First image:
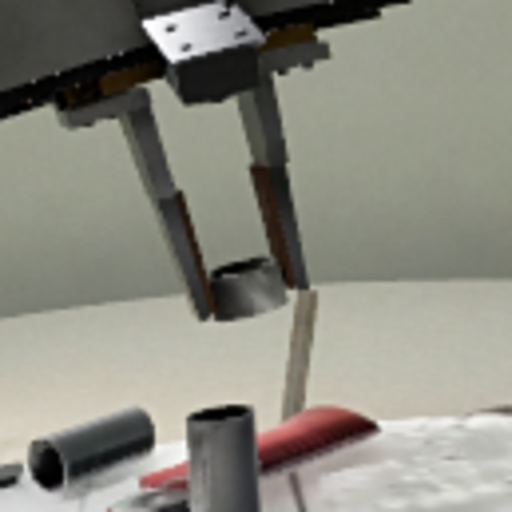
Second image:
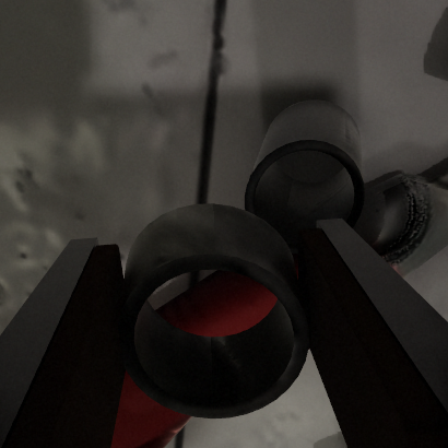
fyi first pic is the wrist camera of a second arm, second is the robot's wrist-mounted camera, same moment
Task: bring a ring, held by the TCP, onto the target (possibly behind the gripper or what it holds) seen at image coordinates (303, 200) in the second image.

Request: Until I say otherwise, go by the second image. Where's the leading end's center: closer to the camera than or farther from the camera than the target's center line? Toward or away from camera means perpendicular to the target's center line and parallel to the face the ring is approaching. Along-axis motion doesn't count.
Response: farther
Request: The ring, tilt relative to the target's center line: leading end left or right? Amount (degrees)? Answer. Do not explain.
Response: 10.4 degrees left
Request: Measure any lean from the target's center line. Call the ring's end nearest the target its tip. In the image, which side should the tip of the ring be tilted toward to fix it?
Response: Right
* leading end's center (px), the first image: (251, 311)
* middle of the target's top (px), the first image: (220, 413)
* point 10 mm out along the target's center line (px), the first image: (218, 387)
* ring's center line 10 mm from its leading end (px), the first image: (244, 285)
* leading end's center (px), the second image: (211, 277)
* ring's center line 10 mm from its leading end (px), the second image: (214, 310)
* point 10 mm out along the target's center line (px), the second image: (303, 218)
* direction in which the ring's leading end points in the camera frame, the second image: [-0.08, -0.50, 0.86]
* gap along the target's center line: 36.7 mm
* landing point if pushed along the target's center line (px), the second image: (237, 198)
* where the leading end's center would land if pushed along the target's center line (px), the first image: (259, 407)
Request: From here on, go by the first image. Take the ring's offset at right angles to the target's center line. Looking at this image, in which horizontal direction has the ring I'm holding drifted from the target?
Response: To the right.
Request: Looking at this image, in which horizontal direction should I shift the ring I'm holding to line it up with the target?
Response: To the left.
